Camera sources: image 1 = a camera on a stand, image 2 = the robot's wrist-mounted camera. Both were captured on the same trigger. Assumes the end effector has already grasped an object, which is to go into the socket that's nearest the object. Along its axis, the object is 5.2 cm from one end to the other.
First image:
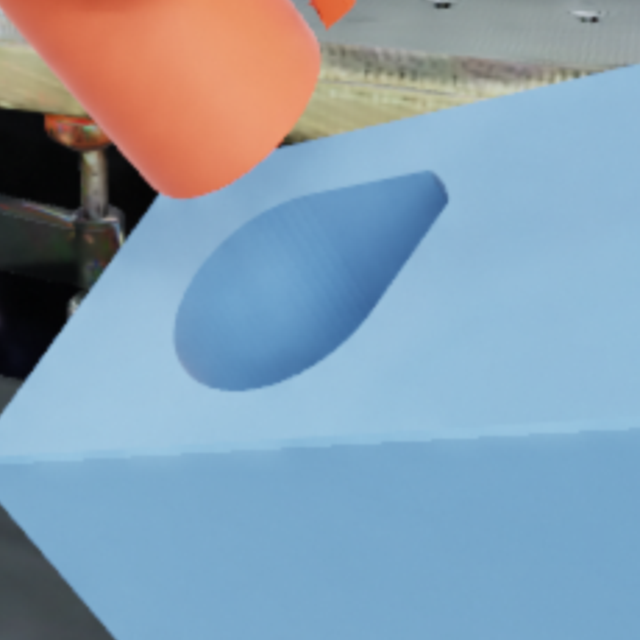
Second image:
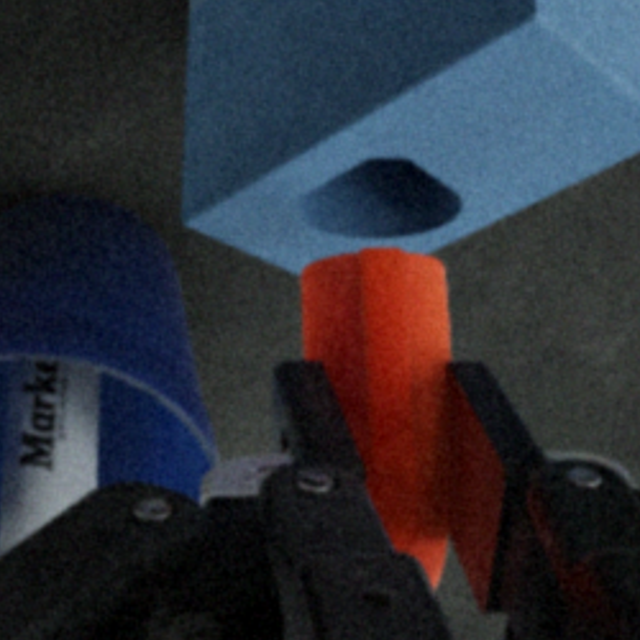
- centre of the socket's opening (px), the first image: (291, 279)
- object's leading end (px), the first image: (240, 102)
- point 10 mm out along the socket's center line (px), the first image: (229, 181)
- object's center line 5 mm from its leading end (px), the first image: (201, 53)
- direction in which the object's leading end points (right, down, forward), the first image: [0.64, 0.54, 0.55]
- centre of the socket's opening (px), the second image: (380, 205)
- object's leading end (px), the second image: (373, 268)
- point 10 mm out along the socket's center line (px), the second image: (383, 257)
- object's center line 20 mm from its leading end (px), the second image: (379, 391)
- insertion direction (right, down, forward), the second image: [0.01, -0.88, 0.47]
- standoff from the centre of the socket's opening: 13.9 mm
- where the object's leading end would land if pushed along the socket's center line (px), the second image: (368, 192)
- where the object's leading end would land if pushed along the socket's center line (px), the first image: (325, 242)
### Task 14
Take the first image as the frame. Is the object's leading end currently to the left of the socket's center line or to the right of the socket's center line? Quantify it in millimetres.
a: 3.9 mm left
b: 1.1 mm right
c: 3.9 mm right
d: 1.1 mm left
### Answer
c
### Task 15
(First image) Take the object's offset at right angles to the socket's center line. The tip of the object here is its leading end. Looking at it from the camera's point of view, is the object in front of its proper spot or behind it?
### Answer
behind
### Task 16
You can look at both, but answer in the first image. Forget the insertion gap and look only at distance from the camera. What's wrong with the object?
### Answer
Too far from the camera.
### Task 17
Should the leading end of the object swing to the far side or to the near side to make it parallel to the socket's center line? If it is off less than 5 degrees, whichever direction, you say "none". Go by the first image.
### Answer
none
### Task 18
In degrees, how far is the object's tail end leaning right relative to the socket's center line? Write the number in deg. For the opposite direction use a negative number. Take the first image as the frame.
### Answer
-7
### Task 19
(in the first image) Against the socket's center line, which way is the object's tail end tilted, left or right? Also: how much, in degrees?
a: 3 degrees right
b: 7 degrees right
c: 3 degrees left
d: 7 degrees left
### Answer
d
